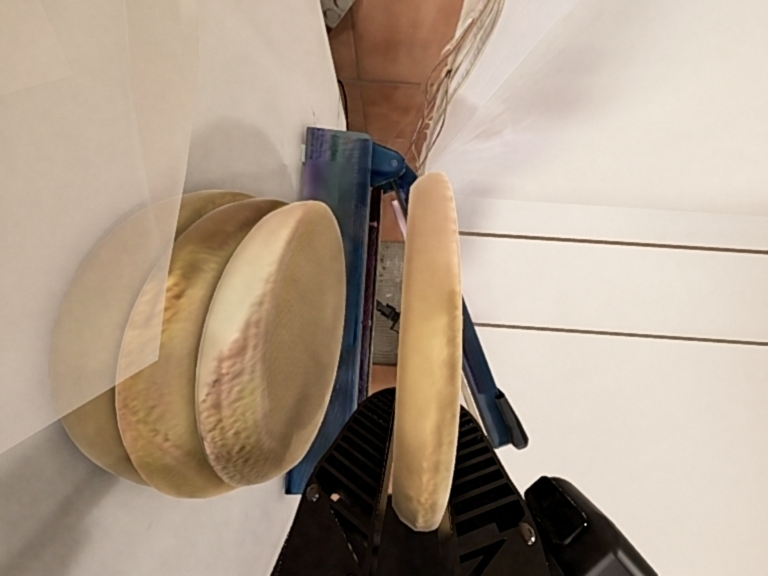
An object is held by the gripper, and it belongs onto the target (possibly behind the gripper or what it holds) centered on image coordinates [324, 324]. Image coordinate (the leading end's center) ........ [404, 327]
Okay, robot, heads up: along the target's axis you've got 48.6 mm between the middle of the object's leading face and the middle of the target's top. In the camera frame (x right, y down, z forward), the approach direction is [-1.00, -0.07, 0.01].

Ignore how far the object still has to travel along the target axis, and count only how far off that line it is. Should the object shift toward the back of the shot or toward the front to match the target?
Toward the back

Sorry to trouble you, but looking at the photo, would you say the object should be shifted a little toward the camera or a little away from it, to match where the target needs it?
away

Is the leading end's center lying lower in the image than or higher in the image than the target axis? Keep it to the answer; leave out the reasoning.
Higher

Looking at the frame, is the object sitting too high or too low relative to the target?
Too high

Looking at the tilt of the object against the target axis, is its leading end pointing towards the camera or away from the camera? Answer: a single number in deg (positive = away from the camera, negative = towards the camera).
+6

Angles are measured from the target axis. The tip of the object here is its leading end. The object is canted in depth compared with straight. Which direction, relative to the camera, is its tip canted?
Away from the camera

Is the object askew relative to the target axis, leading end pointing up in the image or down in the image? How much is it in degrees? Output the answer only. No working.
0 deg

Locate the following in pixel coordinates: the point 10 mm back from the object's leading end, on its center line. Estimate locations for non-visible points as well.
[422, 329]

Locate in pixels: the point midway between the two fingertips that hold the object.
[415, 401]

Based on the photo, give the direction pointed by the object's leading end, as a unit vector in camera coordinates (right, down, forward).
[-0.99, -0.05, 0.11]

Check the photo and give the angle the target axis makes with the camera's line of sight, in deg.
76

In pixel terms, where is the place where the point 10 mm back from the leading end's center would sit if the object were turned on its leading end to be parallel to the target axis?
[422, 329]

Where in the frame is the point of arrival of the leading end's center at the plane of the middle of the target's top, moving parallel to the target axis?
[316, 321]

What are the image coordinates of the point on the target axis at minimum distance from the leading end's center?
[401, 329]
